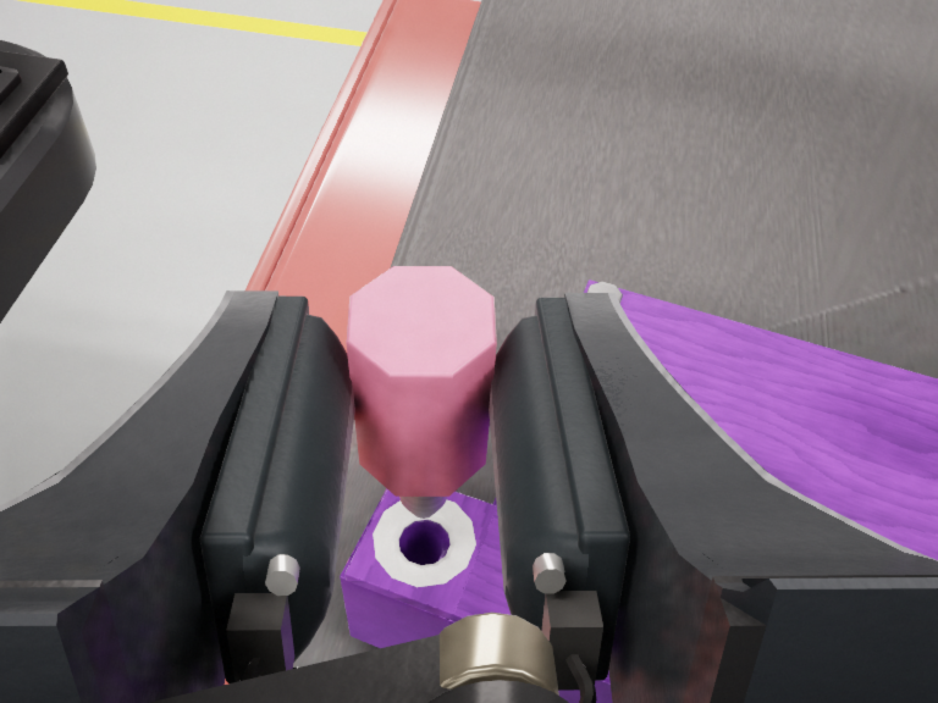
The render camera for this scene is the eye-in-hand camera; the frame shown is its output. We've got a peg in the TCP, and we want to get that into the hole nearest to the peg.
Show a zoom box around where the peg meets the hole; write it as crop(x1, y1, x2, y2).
crop(280, 370, 540, 630)
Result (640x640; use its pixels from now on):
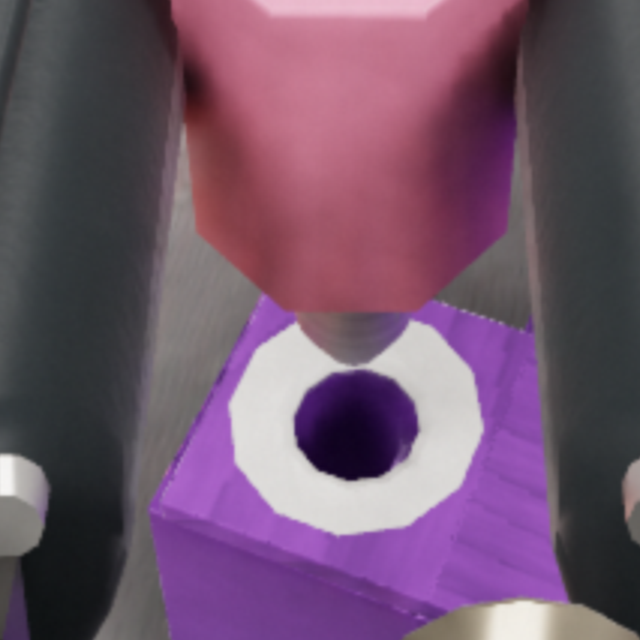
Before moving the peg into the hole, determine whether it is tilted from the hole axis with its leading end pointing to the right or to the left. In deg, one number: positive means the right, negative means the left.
0
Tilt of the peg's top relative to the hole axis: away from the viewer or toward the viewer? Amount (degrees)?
Toward, 1°
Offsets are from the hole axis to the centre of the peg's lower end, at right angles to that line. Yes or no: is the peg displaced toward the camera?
Yes
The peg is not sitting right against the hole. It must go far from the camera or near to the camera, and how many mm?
Far from the camera, by 3.9 mm.
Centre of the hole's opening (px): (356, 416)
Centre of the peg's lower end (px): (354, 341)
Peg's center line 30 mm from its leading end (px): (351, 90)
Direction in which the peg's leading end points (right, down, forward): [-0.03, 0.63, 0.78]
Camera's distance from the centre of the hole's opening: 17.7 cm
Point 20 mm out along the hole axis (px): (354, 280)
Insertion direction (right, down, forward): [-0.03, 0.64, 0.77]
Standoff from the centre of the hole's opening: 18.4 mm
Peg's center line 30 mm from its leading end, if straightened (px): (350, 85)
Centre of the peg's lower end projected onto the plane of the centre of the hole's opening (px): (356, 463)
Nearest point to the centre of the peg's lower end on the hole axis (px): (354, 291)
